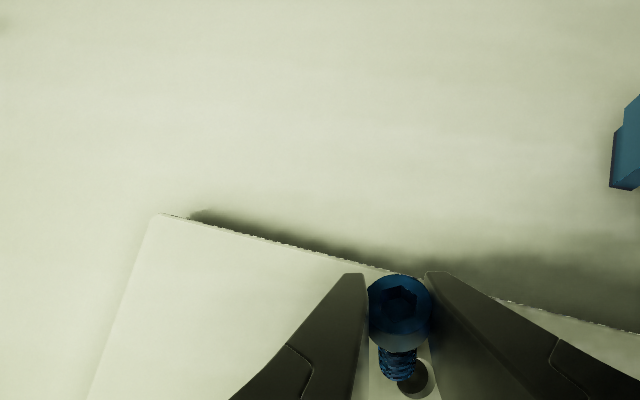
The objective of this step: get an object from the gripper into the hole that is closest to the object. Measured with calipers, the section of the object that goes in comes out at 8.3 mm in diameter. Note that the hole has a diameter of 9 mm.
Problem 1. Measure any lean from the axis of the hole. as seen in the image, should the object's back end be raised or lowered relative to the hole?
it should be lowered.
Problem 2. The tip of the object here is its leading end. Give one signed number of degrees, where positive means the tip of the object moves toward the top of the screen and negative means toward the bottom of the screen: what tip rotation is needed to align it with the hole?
24
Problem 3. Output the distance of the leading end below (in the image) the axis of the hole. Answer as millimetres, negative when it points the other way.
-3
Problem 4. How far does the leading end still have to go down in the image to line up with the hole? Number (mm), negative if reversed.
3
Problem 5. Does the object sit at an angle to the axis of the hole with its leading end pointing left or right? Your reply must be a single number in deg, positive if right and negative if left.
2
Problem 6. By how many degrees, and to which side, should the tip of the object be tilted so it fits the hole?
2° to the left
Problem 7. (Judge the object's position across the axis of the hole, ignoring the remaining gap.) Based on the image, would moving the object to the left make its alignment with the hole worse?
Yes
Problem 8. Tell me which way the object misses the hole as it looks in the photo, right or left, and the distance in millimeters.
Left, 4 millimeters
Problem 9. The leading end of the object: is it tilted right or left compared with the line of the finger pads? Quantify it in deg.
4° right
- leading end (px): (397, 363)
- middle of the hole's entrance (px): (415, 378)
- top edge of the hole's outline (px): (415, 357)
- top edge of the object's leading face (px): (396, 345)
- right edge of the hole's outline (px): (435, 378)
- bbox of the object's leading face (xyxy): [378, 346, 415, 381]
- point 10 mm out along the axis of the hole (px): (420, 380)
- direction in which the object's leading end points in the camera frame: [0.11, 0.63, 0.77]
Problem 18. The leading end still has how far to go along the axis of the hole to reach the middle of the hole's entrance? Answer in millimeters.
Hard to tell when looking along the axis: probably 0 to 7 mm. A look from the side would help.
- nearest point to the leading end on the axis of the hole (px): (417, 378)
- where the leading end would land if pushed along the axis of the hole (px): (396, 362)
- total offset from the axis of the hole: 6 mm
